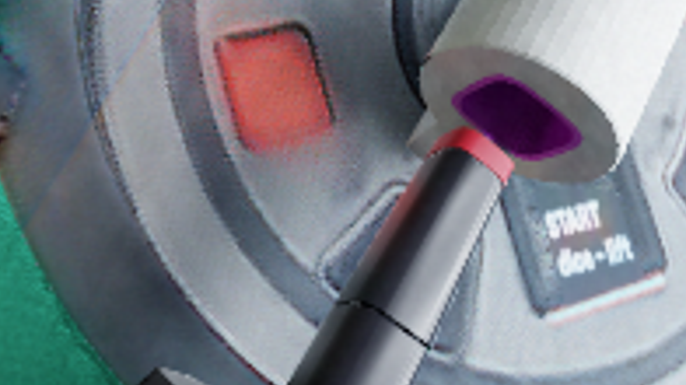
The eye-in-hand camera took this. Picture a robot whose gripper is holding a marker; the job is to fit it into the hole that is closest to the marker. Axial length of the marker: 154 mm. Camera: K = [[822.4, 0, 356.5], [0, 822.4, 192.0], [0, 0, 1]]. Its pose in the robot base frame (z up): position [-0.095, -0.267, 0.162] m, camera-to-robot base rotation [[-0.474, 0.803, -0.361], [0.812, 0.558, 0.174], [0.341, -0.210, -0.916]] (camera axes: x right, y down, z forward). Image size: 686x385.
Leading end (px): x=476, y=150
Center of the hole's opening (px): x=514, y=120
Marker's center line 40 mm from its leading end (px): x=370, y=345
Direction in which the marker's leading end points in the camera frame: [0.47, -0.79, 0.40]
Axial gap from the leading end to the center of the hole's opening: 9.9 mm
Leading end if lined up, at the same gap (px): x=492, y=163
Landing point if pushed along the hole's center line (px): x=499, y=107
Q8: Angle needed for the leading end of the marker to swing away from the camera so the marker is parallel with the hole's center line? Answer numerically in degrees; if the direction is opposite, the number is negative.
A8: -2
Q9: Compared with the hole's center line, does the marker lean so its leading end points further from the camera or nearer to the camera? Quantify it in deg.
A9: Further, 2 degrees
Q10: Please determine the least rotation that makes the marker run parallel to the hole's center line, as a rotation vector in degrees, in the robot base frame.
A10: [0, 2, 1]
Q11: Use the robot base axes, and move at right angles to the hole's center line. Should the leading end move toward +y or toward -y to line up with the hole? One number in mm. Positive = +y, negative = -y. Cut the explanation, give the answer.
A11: 3.9
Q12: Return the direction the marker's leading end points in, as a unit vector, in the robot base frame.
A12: [-1.00, 0.01, -0.04]
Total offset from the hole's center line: 4.0 mm
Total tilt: 2 degrees
